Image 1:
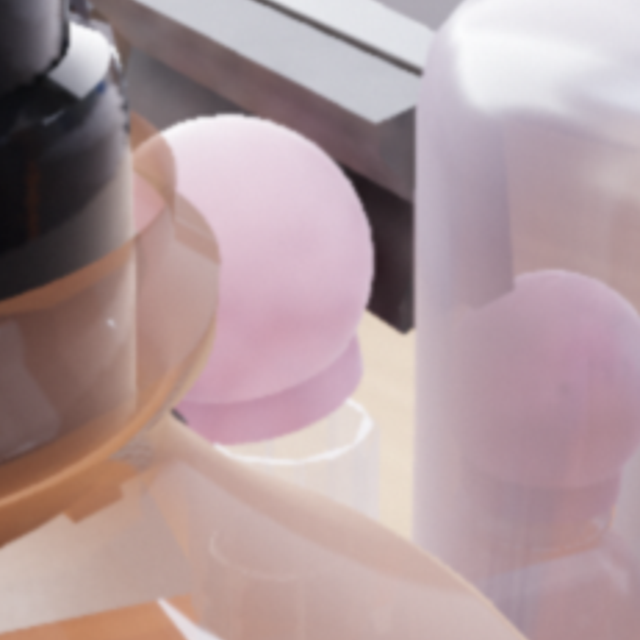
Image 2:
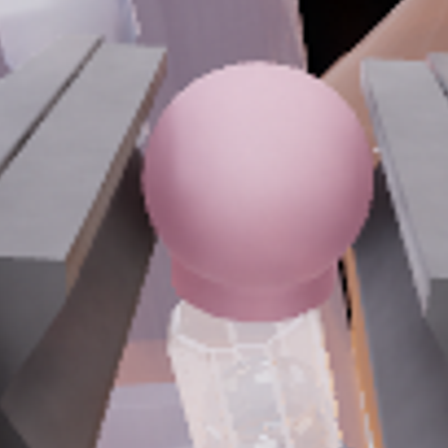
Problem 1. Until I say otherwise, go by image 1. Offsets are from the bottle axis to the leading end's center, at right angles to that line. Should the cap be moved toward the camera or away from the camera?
away from the camera

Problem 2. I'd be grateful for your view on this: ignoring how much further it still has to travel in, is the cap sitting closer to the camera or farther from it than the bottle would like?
closer

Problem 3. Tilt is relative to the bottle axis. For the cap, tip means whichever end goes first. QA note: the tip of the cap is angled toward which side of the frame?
Right

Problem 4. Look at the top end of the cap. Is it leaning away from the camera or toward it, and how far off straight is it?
Toward the camera, 6 degrees

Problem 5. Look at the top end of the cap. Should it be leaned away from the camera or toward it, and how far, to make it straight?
Away from the camera, 6 degrees

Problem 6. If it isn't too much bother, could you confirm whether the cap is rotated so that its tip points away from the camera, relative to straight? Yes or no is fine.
Yes

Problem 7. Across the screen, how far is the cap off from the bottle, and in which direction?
1.8 mm to the left

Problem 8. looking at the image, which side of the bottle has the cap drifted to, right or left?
left

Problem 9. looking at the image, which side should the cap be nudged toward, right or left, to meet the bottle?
right
